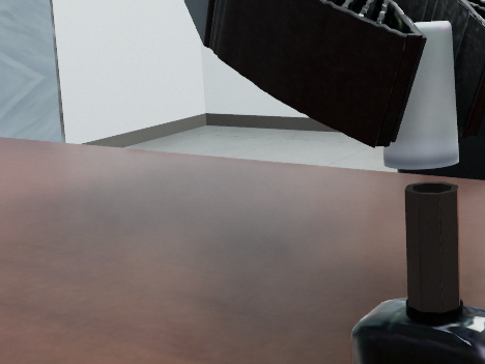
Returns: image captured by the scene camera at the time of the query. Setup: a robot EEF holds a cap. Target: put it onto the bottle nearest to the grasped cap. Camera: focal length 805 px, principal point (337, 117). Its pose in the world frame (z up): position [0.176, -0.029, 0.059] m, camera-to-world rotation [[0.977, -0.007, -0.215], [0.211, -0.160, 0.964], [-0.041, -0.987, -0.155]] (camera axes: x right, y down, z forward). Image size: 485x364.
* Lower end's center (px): (421, 162)
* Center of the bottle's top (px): (431, 187)
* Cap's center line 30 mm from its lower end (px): (413, 22)
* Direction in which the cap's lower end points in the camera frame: [0.07, 0.99, 0.11]
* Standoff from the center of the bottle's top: 6.6 mm
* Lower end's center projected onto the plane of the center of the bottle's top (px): (422, 192)
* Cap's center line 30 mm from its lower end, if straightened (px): (417, 22)

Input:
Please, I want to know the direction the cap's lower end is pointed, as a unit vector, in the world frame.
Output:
[0.03, -0.04, -1.00]

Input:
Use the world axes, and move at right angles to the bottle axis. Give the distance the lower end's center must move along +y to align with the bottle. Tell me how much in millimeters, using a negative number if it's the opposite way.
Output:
4.2

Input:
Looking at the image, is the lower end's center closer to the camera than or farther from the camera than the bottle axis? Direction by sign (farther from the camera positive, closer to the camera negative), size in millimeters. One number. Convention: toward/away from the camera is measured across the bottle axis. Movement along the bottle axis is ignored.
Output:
-4.0

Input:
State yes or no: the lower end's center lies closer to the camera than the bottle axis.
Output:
Yes

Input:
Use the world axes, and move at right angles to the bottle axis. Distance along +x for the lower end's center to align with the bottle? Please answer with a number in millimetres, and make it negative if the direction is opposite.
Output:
1.6

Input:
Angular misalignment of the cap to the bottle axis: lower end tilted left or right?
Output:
Right

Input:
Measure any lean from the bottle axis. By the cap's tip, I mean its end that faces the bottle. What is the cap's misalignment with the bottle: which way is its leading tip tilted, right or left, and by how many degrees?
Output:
Right, 2 degrees
